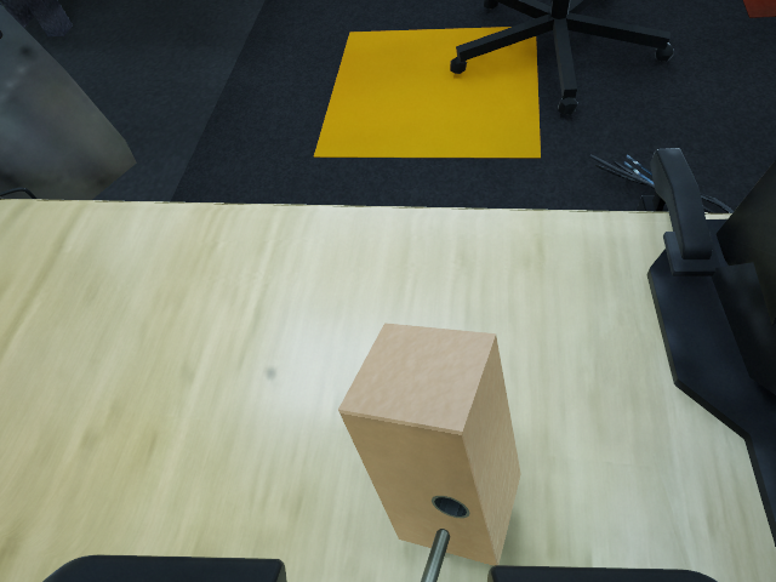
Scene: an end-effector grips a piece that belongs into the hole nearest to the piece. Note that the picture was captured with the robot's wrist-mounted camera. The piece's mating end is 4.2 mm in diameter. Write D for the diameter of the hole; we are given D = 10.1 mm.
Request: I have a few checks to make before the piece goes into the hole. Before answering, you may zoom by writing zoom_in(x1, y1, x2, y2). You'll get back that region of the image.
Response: zoom_in(360, 442, 500, 582)
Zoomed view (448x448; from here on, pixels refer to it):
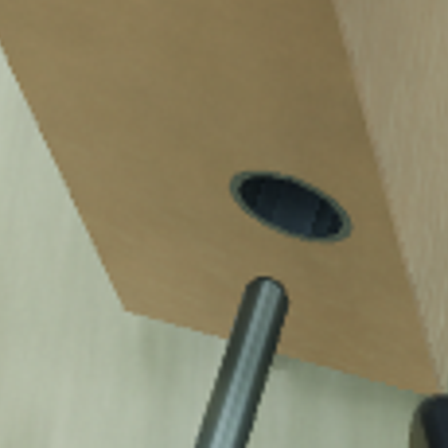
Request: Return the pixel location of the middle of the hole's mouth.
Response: [289, 207]
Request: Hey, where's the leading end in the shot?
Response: [270, 286]
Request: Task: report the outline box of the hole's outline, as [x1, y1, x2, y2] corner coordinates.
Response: [239, 176, 341, 237]
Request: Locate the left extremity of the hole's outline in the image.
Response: [238, 186]
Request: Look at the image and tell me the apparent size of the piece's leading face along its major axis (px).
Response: 48 px
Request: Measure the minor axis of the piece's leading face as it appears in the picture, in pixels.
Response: 23 px
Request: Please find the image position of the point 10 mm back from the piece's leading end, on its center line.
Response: [238, 389]
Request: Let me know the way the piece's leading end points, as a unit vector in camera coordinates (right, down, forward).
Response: [0.35, -0.60, 0.72]
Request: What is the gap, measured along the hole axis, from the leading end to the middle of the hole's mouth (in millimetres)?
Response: 8.1 mm
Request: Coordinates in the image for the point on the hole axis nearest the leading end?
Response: [264, 286]
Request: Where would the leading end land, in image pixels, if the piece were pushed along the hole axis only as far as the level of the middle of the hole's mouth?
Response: [295, 206]
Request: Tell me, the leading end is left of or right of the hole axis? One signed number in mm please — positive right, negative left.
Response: 0.5
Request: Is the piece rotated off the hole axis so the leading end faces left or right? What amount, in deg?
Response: left, 0.6°
